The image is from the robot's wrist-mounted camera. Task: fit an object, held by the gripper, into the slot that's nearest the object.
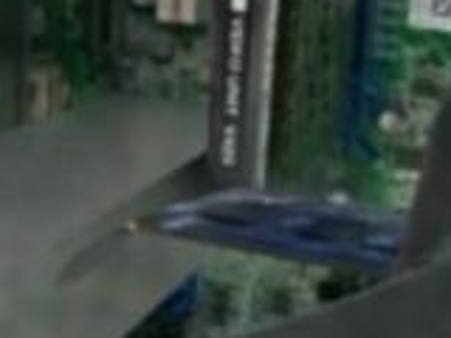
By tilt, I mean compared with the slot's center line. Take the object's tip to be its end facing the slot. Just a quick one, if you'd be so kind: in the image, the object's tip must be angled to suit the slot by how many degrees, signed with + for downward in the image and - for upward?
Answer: +3°
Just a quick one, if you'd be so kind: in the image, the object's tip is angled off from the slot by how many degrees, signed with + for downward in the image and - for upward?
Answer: -3°
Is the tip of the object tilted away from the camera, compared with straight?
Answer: Yes
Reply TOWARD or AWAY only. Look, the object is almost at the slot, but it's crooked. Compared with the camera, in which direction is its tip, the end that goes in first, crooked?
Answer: AWAY
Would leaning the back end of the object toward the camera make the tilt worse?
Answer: Yes
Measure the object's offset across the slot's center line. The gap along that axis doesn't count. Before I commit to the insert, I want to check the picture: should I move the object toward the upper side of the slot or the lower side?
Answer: Move it toward the lower side in the picture.
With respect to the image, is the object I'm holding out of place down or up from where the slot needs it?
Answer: up
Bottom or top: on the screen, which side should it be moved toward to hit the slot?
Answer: bottom
